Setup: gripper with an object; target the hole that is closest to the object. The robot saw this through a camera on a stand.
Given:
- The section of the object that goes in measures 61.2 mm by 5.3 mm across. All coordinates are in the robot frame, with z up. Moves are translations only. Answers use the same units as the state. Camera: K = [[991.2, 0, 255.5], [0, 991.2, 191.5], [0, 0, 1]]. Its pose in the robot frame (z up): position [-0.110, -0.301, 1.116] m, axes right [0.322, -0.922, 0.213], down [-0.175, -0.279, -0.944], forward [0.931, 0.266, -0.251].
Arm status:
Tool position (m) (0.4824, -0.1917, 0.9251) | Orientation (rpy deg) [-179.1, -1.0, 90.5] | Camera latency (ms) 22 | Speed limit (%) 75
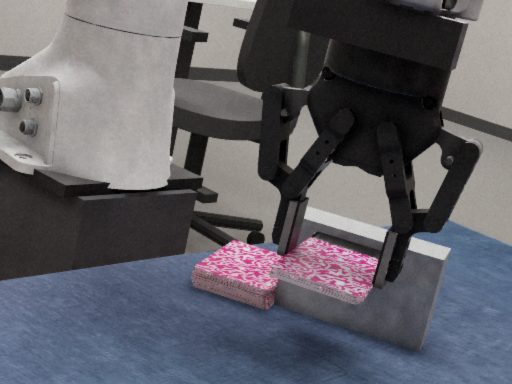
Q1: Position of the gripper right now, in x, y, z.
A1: (0.4824, -0.1917, 0.9251)
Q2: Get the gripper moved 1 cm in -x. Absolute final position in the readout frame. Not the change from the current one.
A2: (0.4724, -0.1917, 0.9251)
